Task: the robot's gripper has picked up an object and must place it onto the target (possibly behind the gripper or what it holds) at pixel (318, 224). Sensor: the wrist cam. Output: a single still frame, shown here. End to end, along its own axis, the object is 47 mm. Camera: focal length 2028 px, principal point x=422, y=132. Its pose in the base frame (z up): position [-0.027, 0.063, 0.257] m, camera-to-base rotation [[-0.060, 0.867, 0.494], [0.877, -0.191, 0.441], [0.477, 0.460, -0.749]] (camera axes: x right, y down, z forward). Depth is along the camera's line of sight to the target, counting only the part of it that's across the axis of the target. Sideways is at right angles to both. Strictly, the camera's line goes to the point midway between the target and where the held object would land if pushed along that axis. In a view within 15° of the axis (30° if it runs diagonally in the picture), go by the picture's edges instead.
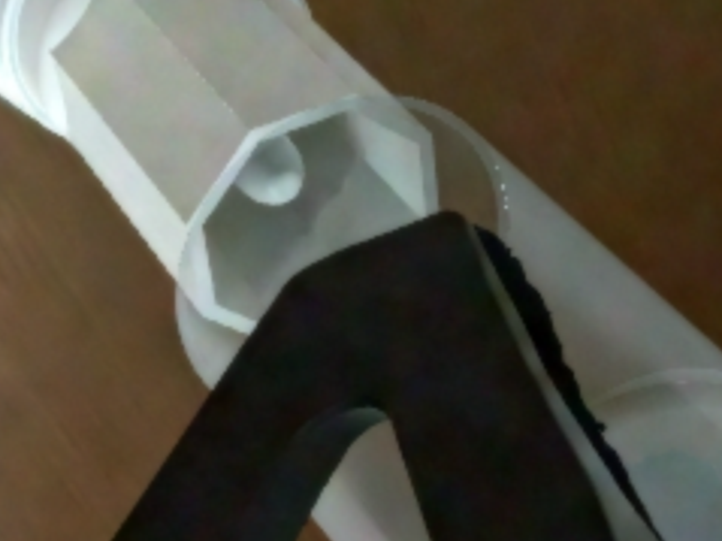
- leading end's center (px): x=347, y=263
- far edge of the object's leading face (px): x=438, y=365
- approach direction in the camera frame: [-0.48, -0.46, 0.75]
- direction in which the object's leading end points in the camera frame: [-0.46, -0.40, 0.80]
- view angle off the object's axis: 38.3°
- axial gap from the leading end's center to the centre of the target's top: 8 mm
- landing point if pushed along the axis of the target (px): x=306, y=217
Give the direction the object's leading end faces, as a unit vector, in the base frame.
[0.07, 0.03, -1.00]
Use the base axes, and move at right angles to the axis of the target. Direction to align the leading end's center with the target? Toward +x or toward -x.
+x
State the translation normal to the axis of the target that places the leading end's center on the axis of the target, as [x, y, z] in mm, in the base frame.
[1.0, 1.2, 0.0]
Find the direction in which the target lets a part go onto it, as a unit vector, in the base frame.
[0.00, 0.00, -1.00]
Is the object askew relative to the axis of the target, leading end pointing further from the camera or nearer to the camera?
further
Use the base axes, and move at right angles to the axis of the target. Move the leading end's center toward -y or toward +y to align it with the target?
+y
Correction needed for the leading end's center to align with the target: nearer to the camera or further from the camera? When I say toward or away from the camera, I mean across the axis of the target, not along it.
further
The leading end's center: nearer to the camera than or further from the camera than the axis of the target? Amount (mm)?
2 mm nearer
